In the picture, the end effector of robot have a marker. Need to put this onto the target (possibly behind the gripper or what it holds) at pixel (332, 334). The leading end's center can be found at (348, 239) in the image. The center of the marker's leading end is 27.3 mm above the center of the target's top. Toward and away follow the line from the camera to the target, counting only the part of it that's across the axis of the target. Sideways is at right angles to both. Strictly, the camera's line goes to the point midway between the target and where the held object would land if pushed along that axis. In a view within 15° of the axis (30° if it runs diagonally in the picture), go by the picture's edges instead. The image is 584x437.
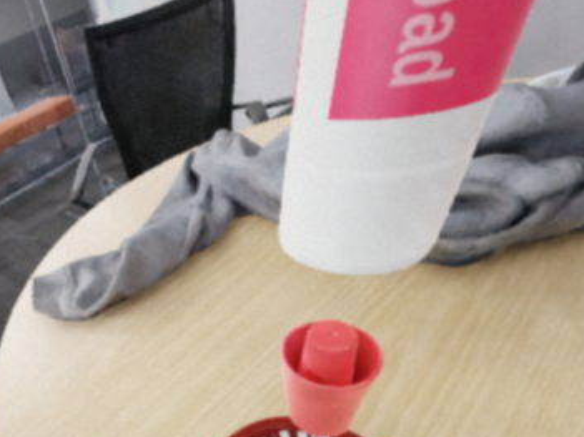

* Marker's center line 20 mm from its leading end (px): (392, 65)
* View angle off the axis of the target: 43°
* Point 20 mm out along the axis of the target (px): (347, 252)
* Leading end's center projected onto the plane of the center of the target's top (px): (327, 360)
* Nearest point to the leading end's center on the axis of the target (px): (354, 212)

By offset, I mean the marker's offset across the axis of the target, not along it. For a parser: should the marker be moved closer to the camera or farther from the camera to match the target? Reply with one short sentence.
It should be moved farther from the camera.

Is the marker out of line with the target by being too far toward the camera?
Yes

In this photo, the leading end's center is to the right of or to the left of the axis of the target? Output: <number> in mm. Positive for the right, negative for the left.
-0.1

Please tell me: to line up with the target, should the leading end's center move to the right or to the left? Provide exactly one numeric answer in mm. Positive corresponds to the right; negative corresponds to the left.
0.1

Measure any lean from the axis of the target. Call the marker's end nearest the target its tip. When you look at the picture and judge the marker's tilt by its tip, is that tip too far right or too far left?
The tip is too far left.

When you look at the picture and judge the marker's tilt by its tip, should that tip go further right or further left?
The tip should go further right.

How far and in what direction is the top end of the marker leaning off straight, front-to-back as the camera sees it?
5° away from the camera
